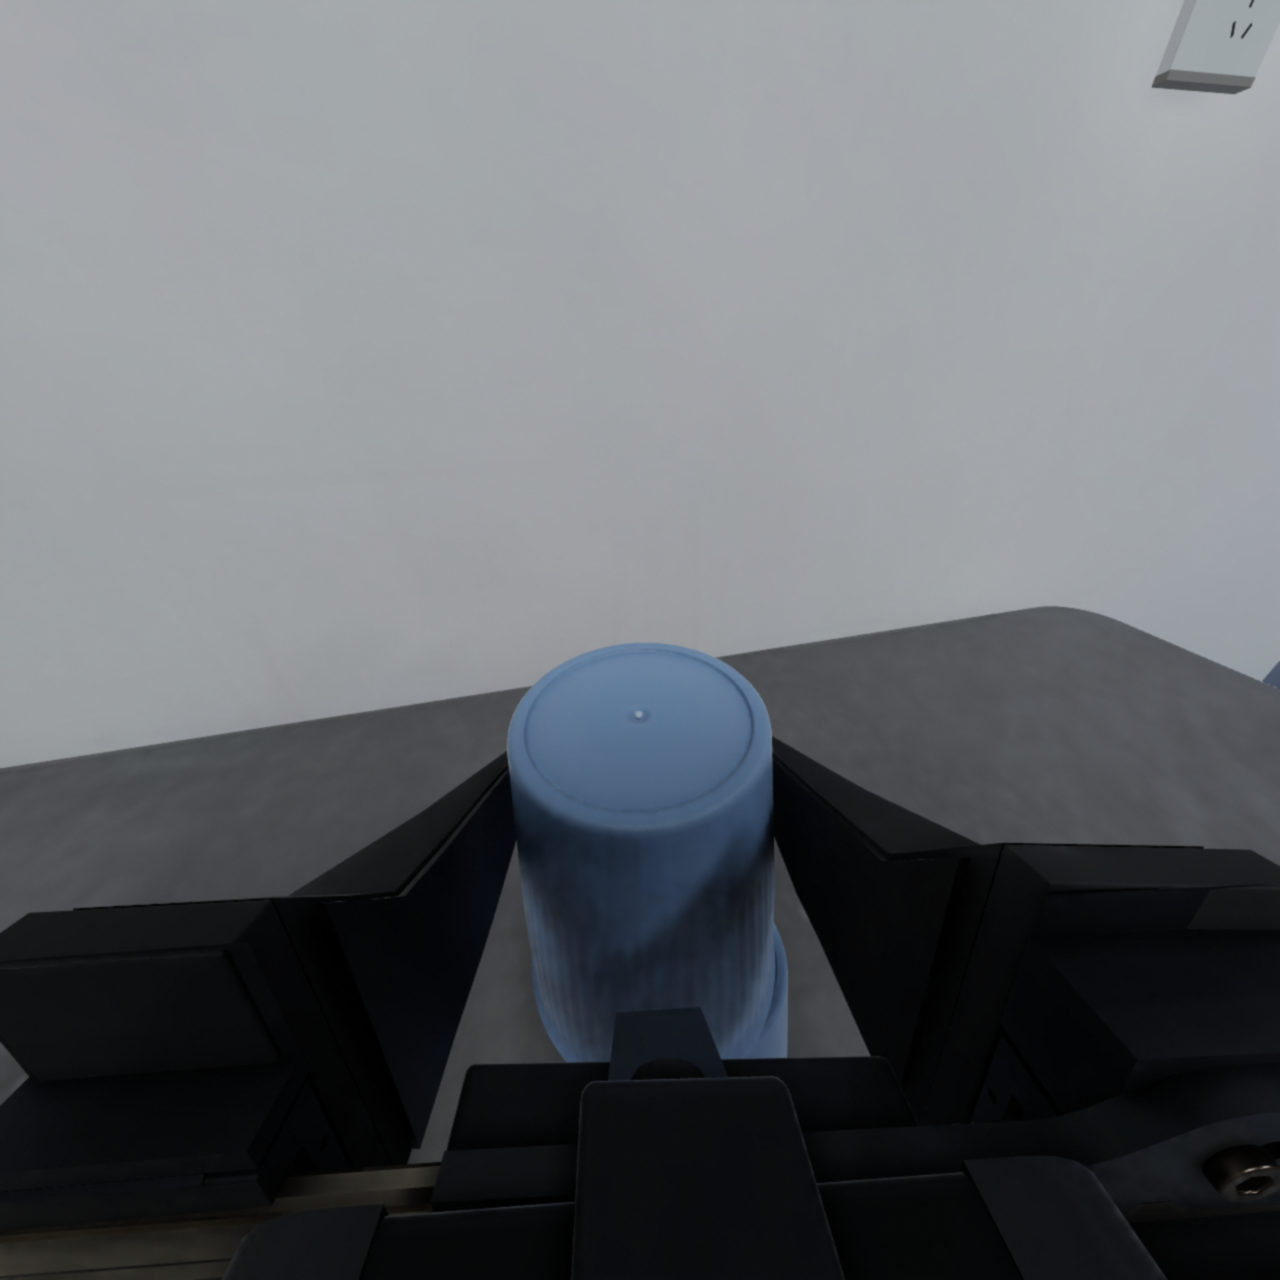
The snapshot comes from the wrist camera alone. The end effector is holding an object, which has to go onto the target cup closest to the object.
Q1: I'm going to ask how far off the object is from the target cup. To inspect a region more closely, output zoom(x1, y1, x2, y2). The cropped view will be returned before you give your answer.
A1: zoom(400, 520, 1040, 1160)
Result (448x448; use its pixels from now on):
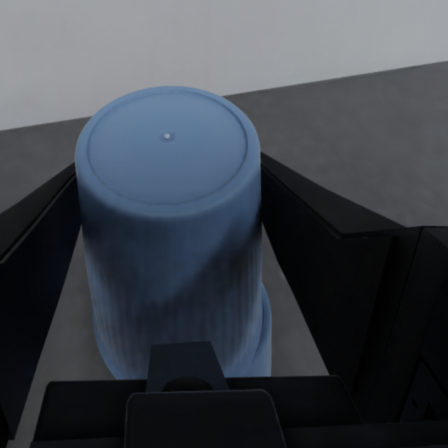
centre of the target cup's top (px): (215, 300)
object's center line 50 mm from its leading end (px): (173, 236)
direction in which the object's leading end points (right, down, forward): [0.04, 0.83, 0.56]
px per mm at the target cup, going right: 1.9
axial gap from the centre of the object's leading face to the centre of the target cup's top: 12 mm
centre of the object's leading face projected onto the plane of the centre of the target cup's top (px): (177, 302)

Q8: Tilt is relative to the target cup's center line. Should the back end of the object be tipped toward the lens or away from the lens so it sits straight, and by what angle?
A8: Away from the lens, 2°

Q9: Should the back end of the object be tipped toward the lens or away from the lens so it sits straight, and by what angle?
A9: Away from the lens, 2°

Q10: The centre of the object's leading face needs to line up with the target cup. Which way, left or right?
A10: right

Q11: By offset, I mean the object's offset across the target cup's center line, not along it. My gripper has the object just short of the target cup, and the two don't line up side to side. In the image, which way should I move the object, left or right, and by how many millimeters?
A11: Right, 20 mm

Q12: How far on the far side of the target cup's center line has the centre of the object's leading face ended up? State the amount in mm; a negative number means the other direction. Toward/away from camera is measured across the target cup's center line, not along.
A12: -3

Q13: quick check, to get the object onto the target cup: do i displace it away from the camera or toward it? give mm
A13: away from the camera, 3 mm
